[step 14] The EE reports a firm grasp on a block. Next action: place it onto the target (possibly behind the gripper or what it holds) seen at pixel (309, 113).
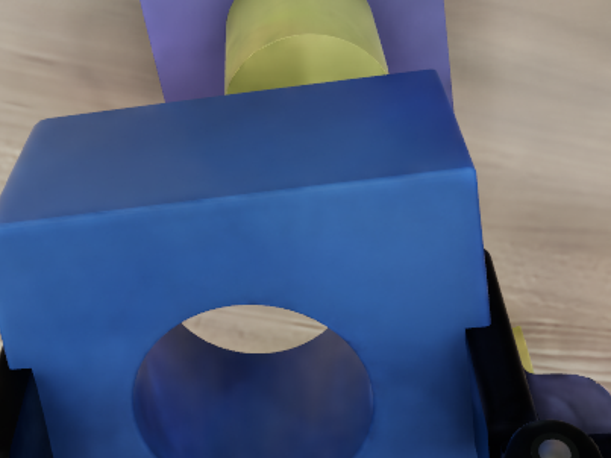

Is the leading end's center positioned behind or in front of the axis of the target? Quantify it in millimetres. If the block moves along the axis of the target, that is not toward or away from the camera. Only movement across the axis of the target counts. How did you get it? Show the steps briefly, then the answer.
Leading end at (257, 271), target at (309, 113)
Gap along the axis ≈ 37.4 mm
Pushed straight on, it lands at (256, 167)
Its miss has a component of 50.4 px away from the viewer
Scale that way ≈ 3.84 px/mm
Offset = 50.4 / 3.84 = 13.1 mm
Answer: 13.1 mm behind

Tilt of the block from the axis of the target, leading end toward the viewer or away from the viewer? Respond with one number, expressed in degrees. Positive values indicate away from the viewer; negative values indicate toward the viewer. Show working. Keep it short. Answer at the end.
If it were straight, the block would be seen about 38° from end-on
It's seen about 34° from end-on
Its back end leans 38 - 34 = 4° toward the viewer, so its leading end points away from the viewer
Answer: 4

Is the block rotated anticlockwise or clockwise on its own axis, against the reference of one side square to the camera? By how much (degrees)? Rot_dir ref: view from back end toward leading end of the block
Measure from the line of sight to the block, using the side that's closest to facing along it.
10° anticlockwise

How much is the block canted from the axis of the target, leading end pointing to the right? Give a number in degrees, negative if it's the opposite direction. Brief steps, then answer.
Leading end at (257, 271)
30 mm back along its center line: (254, 374)
If it were straight, that would be at (259, 386)
The difference has a component of 4.2 px to the left
At about 6.01 px/mm, that's 4.2 / 6.01 = 0.7 mm
Its back end leans asin(0.7 / 30) = 1° that way, so its leading end points to the right
Answer: 1
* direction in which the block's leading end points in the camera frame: [0.04, -0.35, 0.94]
